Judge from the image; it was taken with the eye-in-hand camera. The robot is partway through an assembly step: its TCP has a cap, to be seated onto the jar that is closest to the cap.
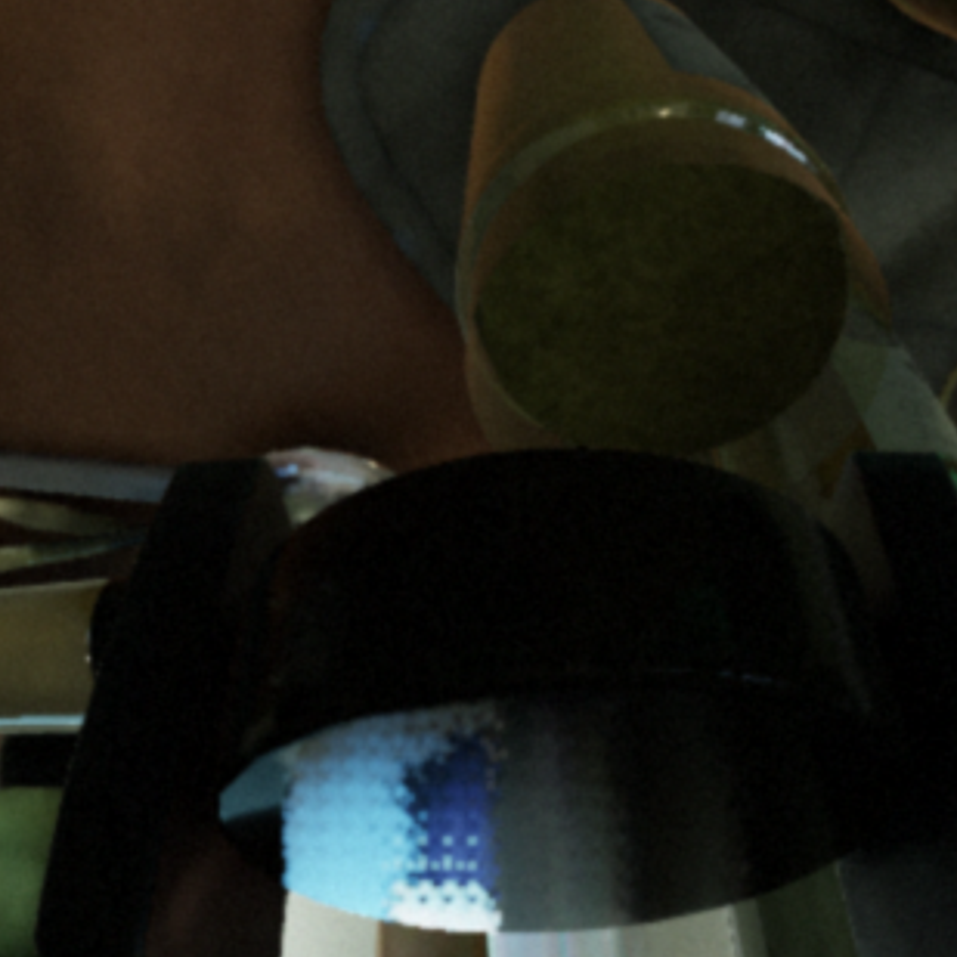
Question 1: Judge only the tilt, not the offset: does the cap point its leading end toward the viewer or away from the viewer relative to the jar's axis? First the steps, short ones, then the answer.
If it were straight, the cap would be seen about 55° from end-on
It's seen about 59° from end-on
Its back end leans 59 - 55 = 4° away from the viewer, so its leading end points toward the viewer
Answer: toward
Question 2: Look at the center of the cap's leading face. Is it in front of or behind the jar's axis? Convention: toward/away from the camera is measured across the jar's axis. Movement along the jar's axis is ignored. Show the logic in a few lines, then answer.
Leading end at (555, 671), jar at (670, 317)
Gap along the axis ≈ 37.4 mm
Pushed straight on, it lands at (536, 366)
Its miss has a component of 26.6 px away from the viewer
Scale that way ≈ 8.27 px/mm
Offset = 26.6 / 8.27 = 3.2 mm
Answer: behind
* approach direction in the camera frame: [-0.11, -0.71, 0.69]
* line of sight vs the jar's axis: 33 degrees
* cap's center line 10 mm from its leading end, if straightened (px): (564, 798)
